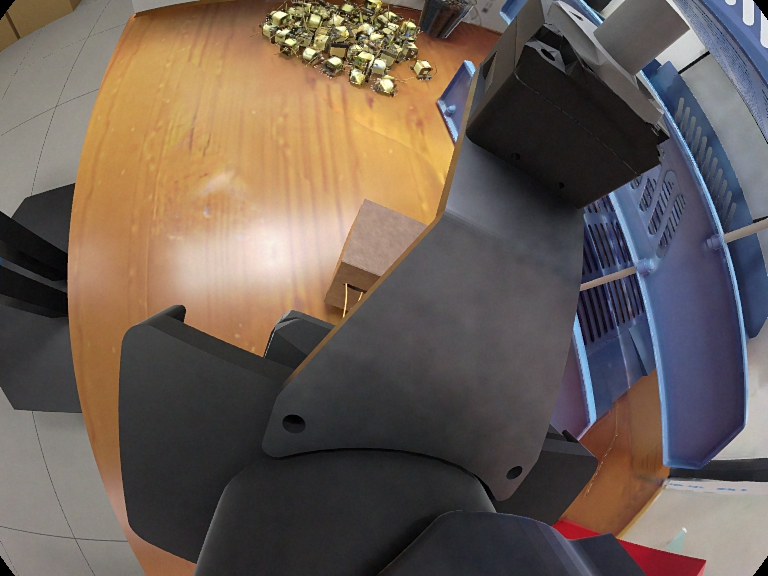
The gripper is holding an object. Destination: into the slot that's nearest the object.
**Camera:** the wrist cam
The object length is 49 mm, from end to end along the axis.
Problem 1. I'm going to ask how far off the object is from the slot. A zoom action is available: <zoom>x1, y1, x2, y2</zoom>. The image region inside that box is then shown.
<zoom>310, 250, 410, 350</zoom>
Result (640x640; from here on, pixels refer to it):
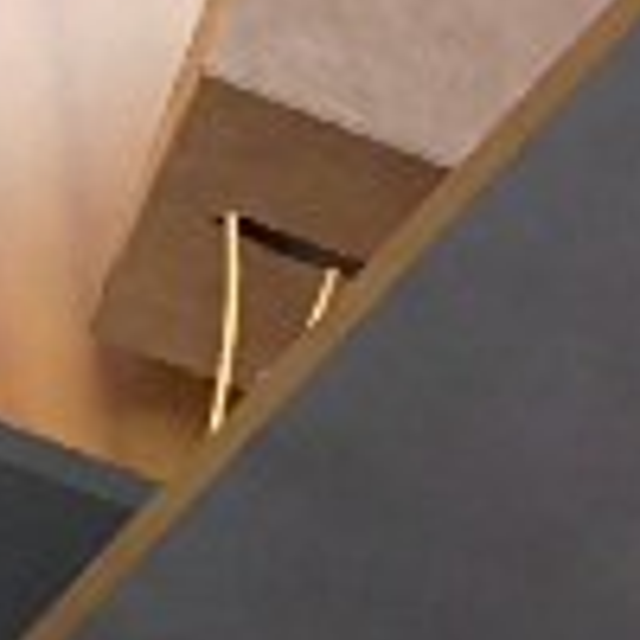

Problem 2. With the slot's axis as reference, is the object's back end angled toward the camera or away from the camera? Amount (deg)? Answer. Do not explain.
6 degrees toward

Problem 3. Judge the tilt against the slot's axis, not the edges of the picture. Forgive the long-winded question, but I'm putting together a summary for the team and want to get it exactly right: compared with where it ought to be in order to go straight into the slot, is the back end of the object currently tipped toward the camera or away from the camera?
Toward

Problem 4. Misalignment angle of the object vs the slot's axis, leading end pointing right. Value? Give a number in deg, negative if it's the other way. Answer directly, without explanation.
-1

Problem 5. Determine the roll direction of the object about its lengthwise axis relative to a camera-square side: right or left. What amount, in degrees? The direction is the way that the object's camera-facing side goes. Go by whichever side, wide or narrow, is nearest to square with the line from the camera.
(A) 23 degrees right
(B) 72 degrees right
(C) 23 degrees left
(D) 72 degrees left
A
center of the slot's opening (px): [346, 267]
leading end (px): [344, 276]
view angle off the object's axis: 55 degrees
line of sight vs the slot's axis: 61 degrees
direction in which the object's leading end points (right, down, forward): [0.17, -0.78, 0.60]
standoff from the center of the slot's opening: 1.1 mm
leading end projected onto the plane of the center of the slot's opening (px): [347, 265]
